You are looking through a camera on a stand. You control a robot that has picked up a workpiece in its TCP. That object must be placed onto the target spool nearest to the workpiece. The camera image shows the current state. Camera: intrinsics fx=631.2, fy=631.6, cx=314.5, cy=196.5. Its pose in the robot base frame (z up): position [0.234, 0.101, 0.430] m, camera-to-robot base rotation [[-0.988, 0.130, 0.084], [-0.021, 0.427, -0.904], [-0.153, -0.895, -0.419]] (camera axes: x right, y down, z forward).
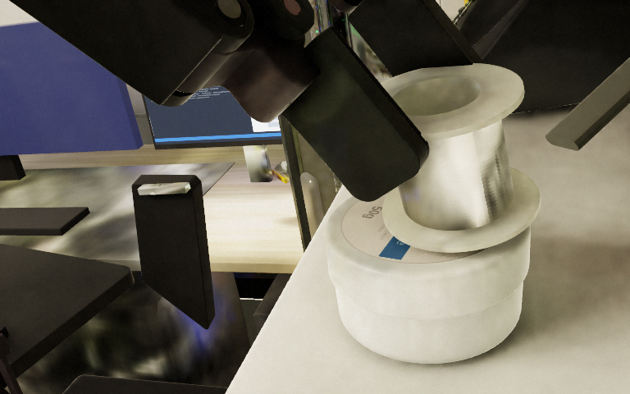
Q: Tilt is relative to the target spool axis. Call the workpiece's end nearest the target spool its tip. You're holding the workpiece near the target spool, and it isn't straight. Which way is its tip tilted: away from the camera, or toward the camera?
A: away
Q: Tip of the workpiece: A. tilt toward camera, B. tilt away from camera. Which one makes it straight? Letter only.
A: A
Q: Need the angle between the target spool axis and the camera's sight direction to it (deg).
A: 62.2°
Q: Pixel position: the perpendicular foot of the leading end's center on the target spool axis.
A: (422, 204)
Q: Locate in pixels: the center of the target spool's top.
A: (423, 217)
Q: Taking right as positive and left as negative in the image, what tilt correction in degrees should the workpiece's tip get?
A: -5.2°
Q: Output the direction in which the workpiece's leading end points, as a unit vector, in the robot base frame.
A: [-0.10, -0.07, -0.99]
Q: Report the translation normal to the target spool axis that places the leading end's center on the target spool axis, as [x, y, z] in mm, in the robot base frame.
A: [9.5, -3.0, 0.0]
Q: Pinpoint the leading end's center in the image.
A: (458, 204)
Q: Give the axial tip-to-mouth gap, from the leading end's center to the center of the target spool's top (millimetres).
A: 4.0 mm
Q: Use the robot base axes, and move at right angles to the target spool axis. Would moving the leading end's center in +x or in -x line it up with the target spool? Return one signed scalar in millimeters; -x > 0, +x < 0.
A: -9.5
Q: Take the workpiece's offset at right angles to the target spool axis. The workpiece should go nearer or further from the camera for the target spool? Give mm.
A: Further, 1.8 mm.
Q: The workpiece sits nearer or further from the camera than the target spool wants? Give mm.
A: Nearer, 1.8 mm.
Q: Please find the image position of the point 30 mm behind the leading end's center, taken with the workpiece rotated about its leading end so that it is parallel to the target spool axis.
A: (451, 98)
